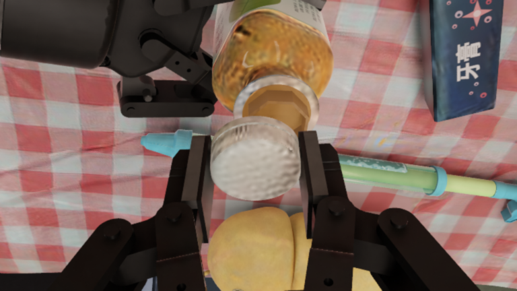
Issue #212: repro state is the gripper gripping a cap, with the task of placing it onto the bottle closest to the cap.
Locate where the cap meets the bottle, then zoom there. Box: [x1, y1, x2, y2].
[160, 10, 360, 210]
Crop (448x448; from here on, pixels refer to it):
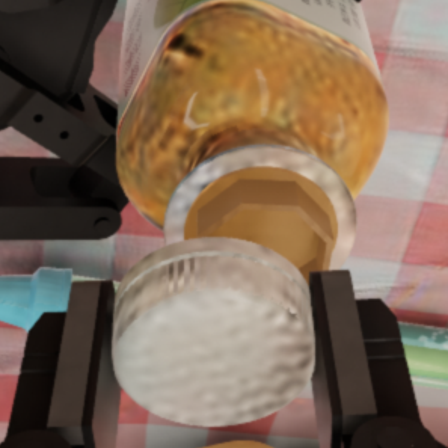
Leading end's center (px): (213, 310)
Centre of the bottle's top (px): (263, 261)
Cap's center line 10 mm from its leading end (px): (213, 351)
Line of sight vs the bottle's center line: 37°
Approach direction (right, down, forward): [-0.03, -0.63, 0.78]

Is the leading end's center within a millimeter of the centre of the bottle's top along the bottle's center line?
No
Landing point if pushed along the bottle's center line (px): (208, 214)
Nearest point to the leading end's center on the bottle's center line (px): (274, 358)
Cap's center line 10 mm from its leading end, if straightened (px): (214, 346)

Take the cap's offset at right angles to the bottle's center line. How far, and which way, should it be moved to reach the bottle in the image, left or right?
10.5 mm right

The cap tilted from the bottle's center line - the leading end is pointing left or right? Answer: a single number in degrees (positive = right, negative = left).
1

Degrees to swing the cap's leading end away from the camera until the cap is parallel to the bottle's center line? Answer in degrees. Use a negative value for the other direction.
7

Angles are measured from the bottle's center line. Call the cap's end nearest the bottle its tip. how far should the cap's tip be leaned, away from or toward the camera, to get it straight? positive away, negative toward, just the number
+7°

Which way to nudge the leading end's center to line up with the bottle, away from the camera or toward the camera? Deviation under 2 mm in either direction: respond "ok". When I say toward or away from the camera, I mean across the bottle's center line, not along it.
Away

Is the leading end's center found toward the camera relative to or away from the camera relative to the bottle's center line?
Toward
